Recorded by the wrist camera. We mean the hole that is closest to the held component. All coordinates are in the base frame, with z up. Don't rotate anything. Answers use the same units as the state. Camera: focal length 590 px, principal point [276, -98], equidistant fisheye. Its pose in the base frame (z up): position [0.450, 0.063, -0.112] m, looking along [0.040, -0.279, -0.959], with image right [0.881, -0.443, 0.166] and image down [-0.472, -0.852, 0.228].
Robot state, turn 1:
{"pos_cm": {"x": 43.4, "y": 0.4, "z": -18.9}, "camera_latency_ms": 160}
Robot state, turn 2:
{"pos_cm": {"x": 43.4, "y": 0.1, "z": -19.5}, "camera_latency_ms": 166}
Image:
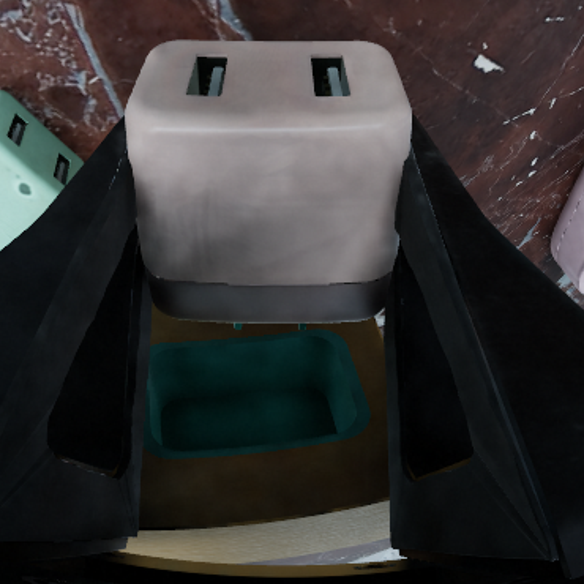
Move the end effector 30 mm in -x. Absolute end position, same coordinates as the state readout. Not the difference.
{"x": 40.4, "y": 0.1, "z": -19.5}
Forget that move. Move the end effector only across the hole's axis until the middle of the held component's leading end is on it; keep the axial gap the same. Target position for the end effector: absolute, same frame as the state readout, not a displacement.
{"x": 42.9, "y": 0.3, "z": -18.8}
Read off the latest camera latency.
166 ms
